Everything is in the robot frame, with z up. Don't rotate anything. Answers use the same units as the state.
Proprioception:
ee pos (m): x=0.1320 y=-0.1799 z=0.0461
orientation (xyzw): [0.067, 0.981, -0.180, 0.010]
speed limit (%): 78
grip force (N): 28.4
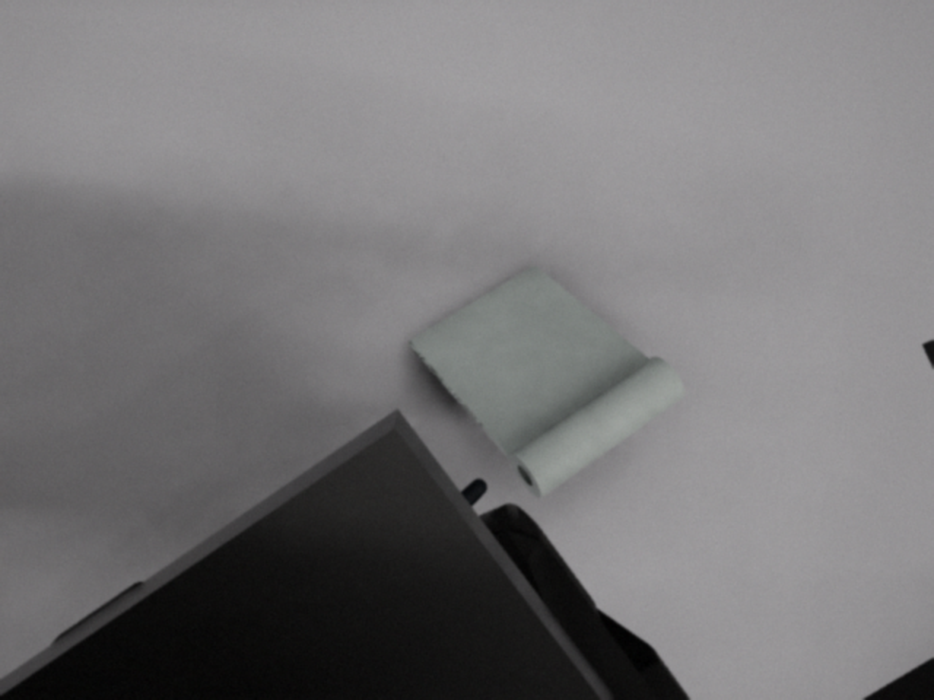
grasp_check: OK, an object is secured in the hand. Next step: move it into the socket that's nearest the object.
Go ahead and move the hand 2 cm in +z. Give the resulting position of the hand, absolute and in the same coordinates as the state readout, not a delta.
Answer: x=0.1320 y=-0.1799 z=0.0661
